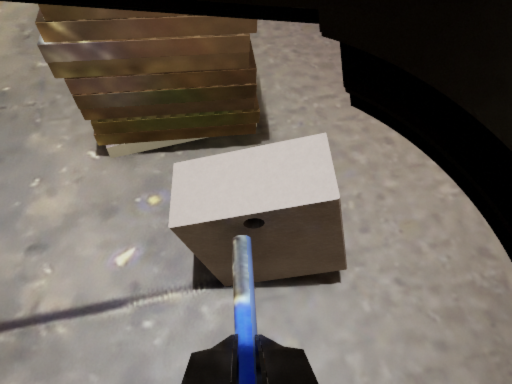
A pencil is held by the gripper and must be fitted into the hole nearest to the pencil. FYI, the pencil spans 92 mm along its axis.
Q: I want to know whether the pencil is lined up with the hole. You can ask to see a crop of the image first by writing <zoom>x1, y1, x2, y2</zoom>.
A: <zoom>170, 190, 300, 320</zoom>
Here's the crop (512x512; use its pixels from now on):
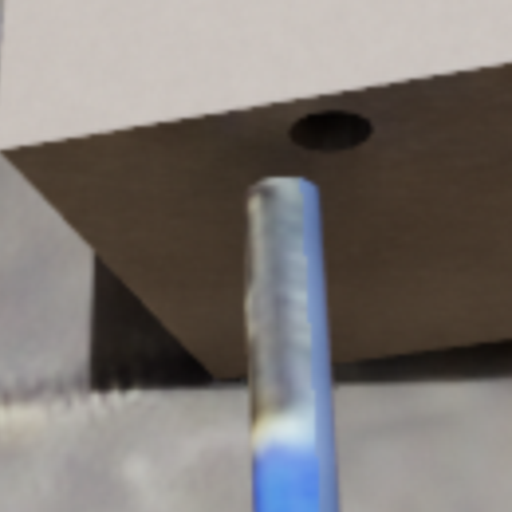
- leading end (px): (281, 196)
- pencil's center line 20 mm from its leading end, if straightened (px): (287, 374)
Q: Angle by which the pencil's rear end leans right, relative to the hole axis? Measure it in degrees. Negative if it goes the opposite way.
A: 1
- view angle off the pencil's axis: 60 degrees
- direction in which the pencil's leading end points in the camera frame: [-0.07, -0.80, 0.60]
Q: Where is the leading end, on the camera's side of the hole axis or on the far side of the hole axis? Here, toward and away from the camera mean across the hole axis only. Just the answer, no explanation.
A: far side
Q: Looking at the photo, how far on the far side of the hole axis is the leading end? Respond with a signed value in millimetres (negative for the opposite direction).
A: 4.6
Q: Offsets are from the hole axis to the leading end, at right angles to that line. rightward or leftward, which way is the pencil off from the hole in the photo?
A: leftward
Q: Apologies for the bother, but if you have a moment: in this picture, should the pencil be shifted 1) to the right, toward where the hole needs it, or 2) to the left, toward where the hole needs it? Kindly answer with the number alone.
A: 1
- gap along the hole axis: 5.2 mm
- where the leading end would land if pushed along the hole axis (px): (279, 154)
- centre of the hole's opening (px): (330, 131)
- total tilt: 3 degrees
